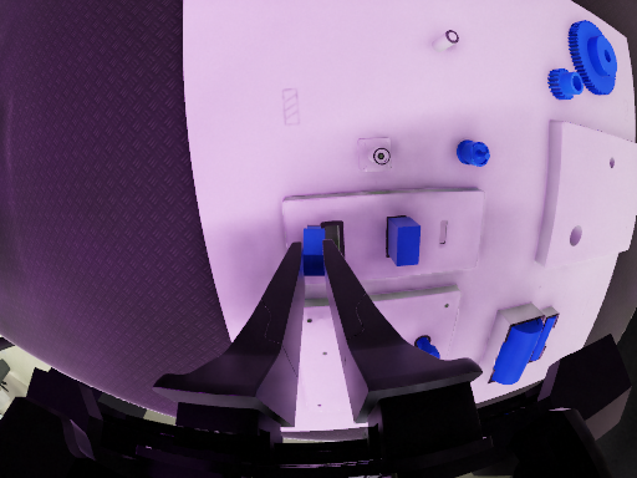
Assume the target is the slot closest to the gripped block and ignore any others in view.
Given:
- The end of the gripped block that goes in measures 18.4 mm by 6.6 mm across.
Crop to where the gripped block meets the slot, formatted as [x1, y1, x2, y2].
[260, 190, 390, 320]
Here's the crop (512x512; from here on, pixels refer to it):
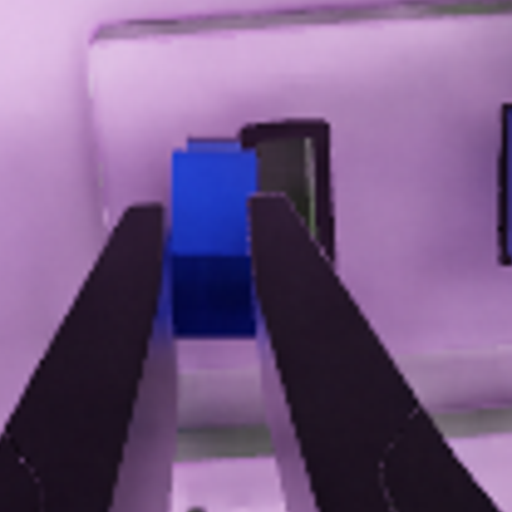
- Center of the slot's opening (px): (288, 207)
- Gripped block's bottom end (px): (212, 206)
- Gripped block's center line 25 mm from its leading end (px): (213, 293)
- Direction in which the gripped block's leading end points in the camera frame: [-0.02, -0.35, 0.94]
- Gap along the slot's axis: 11 mm
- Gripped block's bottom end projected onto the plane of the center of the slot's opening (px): (211, 176)
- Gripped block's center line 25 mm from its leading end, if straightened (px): (213, 292)
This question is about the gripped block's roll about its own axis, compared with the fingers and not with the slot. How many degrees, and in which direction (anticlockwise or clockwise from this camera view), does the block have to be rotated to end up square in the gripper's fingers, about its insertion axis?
5°, anticlockwise
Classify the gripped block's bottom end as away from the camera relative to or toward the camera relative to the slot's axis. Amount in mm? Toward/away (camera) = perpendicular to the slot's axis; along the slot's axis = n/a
Toward, 6 mm
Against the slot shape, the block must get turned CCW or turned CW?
CCW
